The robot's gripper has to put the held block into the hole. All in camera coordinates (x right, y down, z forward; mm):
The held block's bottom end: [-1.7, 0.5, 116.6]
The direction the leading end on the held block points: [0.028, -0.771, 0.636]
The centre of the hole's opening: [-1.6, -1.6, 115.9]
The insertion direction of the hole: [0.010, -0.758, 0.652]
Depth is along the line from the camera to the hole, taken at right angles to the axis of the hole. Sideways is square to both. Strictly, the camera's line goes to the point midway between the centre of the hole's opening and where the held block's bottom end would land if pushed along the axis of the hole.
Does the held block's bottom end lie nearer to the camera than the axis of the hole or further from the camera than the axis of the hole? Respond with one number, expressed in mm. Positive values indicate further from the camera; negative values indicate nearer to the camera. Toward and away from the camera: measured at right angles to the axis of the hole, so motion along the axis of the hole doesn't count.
1.9
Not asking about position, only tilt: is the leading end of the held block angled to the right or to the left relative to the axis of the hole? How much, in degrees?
right, 1.0°
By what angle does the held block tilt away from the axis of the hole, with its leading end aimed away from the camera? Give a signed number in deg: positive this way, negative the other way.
-1.2
